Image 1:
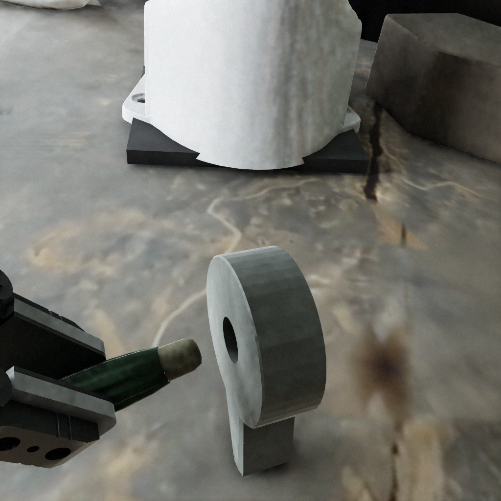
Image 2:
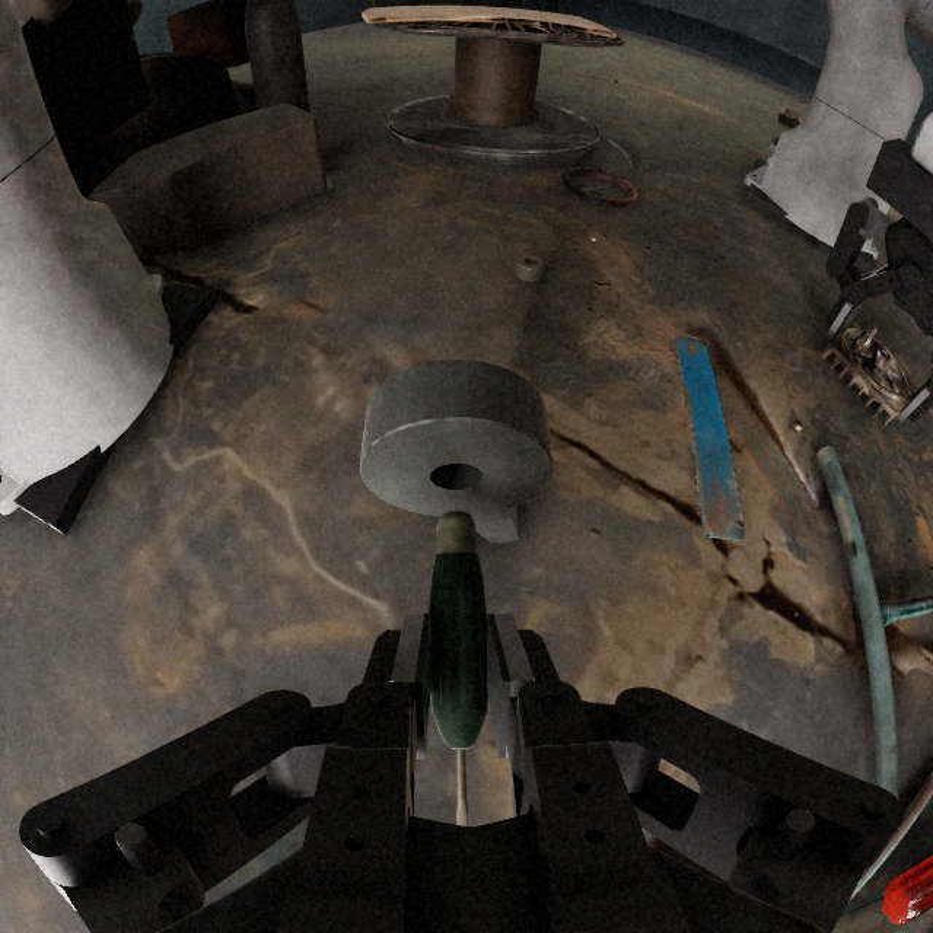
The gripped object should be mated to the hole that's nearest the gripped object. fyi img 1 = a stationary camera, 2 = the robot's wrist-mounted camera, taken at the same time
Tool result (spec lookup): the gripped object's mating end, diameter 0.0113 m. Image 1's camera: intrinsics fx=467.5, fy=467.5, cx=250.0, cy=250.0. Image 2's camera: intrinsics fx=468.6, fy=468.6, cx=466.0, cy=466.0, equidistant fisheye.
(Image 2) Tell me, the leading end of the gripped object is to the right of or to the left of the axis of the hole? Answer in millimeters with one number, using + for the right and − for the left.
0

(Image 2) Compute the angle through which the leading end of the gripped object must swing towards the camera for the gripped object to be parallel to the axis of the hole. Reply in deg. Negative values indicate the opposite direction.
-14.8

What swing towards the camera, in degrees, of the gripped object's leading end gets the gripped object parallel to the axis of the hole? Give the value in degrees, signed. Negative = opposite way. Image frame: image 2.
-14.8

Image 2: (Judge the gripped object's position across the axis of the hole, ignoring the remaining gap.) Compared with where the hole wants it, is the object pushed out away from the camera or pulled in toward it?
Pushed out

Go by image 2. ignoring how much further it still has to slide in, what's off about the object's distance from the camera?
it's too far
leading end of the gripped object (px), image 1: (199,350)
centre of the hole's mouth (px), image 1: (230,340)
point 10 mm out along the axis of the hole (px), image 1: (201,346)
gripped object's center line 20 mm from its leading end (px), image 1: (141,373)
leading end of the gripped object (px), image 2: (456,511)
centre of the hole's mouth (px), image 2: (456,477)
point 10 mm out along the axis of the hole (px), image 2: (456,507)
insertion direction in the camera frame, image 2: [-0.02, -0.86, 0.51]
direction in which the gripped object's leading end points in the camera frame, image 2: [-0.02, -0.96, 0.28]
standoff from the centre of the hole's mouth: 10 mm
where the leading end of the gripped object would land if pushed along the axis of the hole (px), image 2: (455,480)
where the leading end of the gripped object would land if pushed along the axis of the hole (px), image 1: (229,343)
